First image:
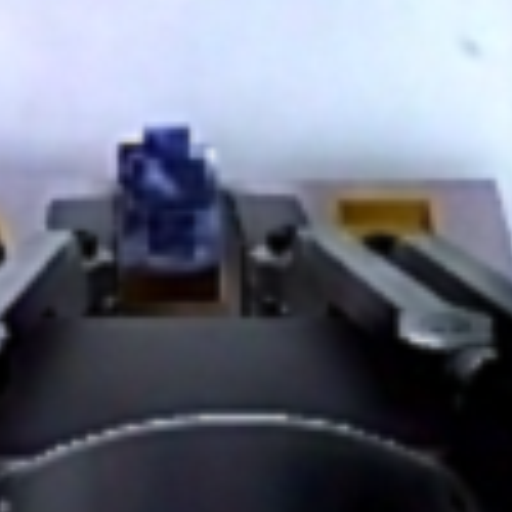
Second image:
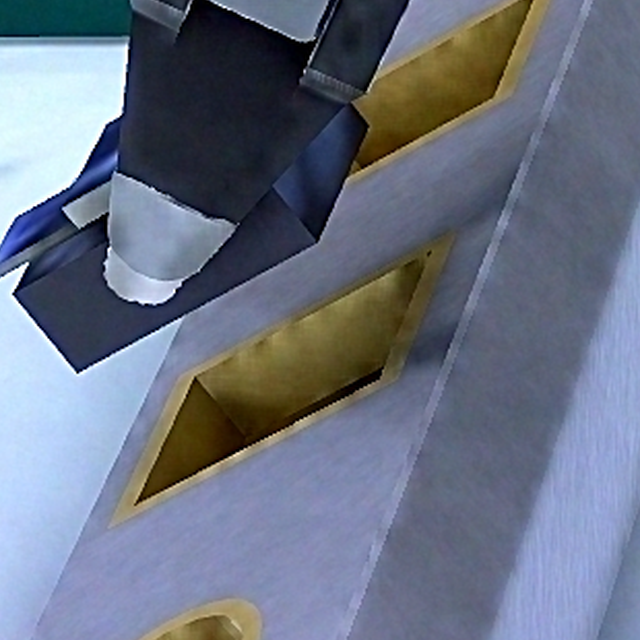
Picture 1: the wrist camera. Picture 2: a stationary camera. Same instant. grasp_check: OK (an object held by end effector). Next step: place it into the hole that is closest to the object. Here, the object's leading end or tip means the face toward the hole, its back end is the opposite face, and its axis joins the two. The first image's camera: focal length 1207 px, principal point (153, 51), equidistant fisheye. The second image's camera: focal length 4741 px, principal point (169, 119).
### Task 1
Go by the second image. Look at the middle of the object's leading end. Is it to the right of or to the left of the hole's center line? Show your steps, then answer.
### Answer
Leading end at (224, 249), hole at (283, 377)
Gap along the axis ≈ 13.6 mm
Pushed straight in, it lands at (321, 368)
Its miss has a component of 35.0 px to the right
Scale that way ≈ 11.78 px/mm
Offset = 35.0 / 11.78 = 3.0 mm
Answer: Right
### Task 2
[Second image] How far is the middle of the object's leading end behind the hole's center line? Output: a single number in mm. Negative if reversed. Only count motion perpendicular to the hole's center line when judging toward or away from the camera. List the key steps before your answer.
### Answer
The second image: leading end at (224, 249), hole at (283, 377)
The first image: leading end at (166, 223), hole at (173, 248)
Let g be the gap along the axis, d the offset away from the second image's camera, and s the offset to the right in the second image
s ≈ 3.0 mm
In the second image it looks 11.4 mm out along the axis: 0.95 g + 0.32 d = 11.4
In the first image it looks -1.7 mm across the axis (right is positive): 0.81 d + 0.59 s = -1.7
Solving: g = 13.4 mm, d = -4.3 mm
Answer: -4.3
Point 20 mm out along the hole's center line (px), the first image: (177, 183)
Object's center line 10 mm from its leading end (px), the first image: (169, 189)
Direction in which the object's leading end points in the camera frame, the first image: [-0.03, 0.75, 0.66]
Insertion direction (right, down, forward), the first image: [-0.03, 0.75, 0.66]
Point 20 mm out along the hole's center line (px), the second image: (140, 203)
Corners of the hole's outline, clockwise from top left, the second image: (194, 376), (431, 250), (379, 379), (134, 505)
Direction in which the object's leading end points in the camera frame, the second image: [0.60, 0.75, 0.26]
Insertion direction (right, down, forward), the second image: [0.61, 0.75, 0.27]
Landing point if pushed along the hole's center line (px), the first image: (164, 266)
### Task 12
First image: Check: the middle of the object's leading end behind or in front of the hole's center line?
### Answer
In front
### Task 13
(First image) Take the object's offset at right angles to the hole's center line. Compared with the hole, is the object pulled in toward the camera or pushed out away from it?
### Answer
Pulled in
